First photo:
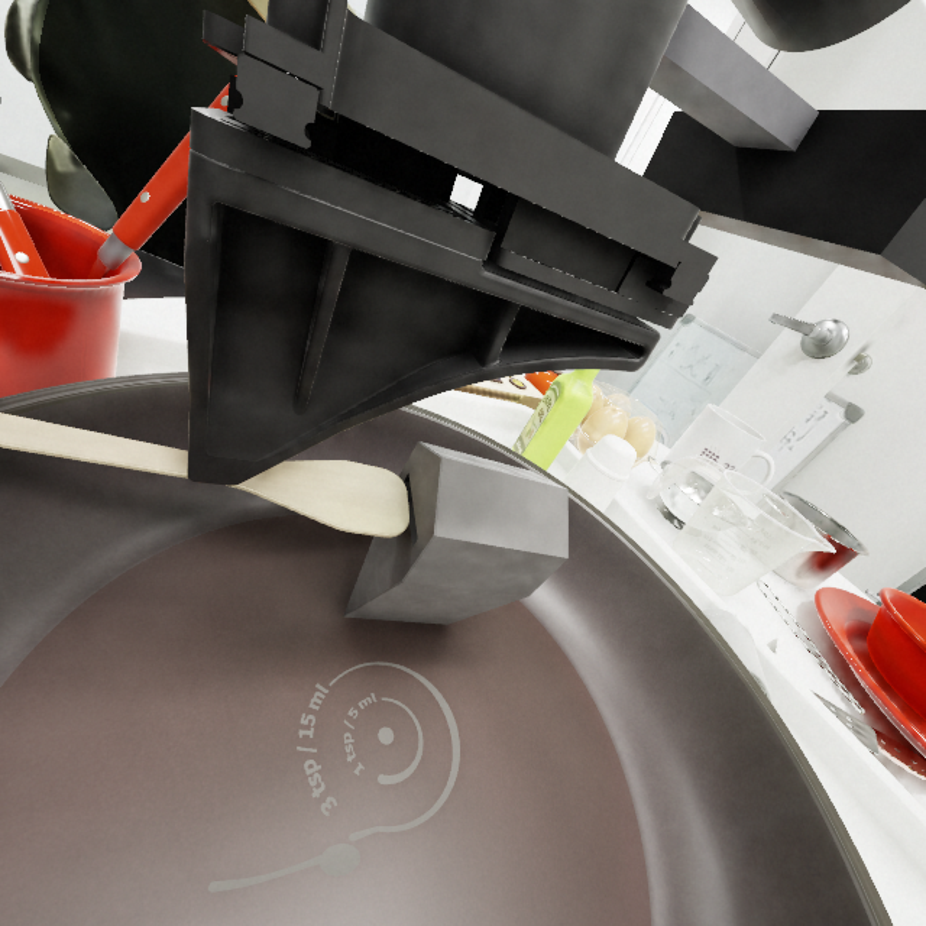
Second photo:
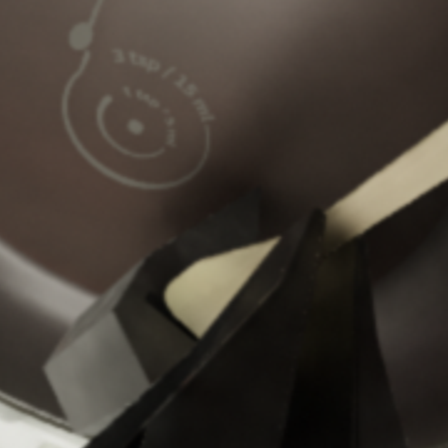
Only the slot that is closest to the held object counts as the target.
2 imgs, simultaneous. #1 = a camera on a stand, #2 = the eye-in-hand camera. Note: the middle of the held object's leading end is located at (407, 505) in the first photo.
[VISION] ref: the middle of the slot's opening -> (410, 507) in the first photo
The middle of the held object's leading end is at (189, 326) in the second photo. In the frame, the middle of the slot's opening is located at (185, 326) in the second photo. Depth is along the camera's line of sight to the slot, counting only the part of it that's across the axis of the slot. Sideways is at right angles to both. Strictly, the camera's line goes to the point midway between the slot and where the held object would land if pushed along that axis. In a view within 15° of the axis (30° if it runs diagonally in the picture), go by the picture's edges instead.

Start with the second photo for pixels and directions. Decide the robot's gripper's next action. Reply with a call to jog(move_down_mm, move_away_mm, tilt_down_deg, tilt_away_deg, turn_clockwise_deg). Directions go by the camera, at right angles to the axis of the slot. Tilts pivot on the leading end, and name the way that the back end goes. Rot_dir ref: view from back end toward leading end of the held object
jog(-0.7, -0.4, 1, 0, -4)

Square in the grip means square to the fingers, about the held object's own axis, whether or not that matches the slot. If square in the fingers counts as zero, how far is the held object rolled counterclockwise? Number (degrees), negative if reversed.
-12
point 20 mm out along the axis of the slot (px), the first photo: (353, 496)
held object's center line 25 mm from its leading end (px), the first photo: (335, 492)
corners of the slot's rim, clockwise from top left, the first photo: (408, 472), (417, 539), (412, 547), (403, 480)
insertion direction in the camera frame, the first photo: [0.87, 0.22, 0.44]
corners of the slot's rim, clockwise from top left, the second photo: (150, 289), (225, 351), (220, 362), (143, 299)
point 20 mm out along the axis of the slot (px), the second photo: (224, 300)
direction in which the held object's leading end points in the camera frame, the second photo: [-0.52, 0.43, 0.74]
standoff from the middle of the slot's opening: 1 mm
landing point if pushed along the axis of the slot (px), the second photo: (187, 327)
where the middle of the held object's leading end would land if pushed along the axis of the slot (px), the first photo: (410, 505)
